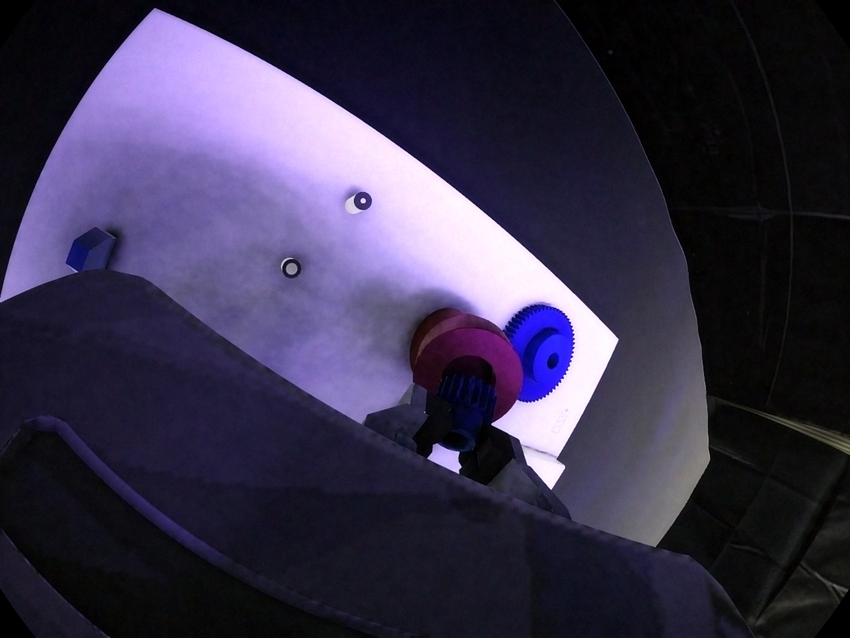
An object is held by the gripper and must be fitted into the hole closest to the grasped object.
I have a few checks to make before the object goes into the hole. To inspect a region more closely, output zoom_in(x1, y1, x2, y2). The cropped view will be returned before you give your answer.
zoom_in(380, 300, 520, 440)
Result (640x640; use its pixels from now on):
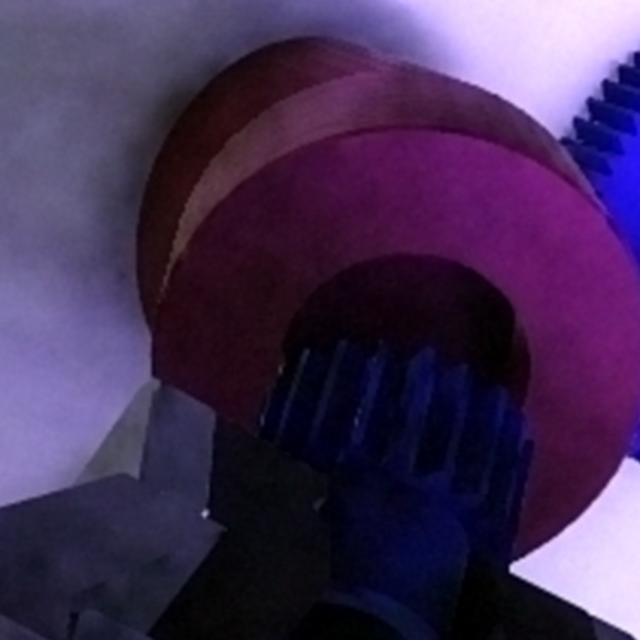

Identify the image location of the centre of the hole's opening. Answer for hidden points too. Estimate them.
(405, 373)

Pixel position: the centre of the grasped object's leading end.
(398, 430)

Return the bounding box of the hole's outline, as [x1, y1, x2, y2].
[278, 253, 530, 486]

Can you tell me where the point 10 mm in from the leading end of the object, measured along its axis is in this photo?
(370, 529)

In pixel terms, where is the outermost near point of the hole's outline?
(387, 254)

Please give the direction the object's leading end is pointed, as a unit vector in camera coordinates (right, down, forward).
[0.29, -0.63, 0.72]

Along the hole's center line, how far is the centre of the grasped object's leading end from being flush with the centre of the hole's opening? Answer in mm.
20.1 mm

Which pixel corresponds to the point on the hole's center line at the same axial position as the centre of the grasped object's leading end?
(419, 467)

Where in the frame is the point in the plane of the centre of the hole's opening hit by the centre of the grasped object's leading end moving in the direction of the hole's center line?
(386, 340)

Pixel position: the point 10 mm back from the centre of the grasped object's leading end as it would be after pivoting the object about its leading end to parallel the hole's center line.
(406, 485)

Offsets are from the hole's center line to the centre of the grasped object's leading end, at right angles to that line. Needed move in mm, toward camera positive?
-3.6 mm

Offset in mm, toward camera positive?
3.6 mm

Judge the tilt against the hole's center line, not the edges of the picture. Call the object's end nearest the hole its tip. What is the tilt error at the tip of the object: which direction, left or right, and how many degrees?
Right, 18°

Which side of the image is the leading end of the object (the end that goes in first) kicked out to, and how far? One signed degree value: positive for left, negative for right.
-18°

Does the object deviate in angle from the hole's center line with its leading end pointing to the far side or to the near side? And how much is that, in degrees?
25° to the near side

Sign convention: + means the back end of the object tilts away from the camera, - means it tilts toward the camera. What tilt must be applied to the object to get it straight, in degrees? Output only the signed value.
-25
